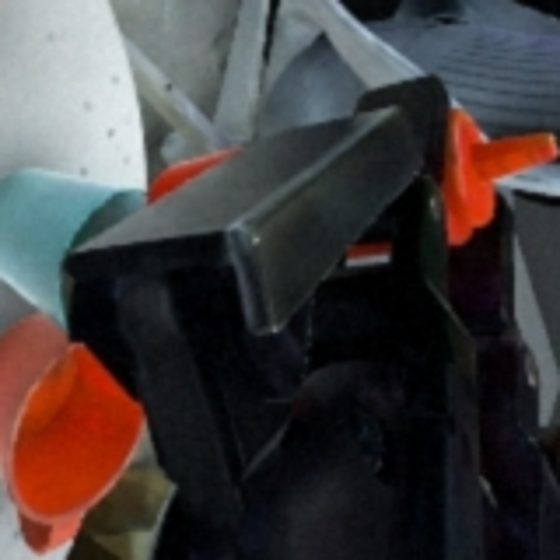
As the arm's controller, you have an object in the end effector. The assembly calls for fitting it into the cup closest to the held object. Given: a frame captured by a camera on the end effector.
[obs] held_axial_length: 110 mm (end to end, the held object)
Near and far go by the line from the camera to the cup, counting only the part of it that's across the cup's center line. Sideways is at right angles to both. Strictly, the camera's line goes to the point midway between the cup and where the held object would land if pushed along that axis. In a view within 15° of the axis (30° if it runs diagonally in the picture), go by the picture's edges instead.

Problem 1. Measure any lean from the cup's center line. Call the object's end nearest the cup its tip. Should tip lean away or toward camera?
away
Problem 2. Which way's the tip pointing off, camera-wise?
Toward the camera.
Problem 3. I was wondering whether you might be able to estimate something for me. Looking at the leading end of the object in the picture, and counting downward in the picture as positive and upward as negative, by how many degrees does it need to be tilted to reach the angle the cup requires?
-18°
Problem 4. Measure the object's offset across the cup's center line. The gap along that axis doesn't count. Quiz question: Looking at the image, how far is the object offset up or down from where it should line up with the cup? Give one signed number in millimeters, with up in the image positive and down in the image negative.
+17.9 mm
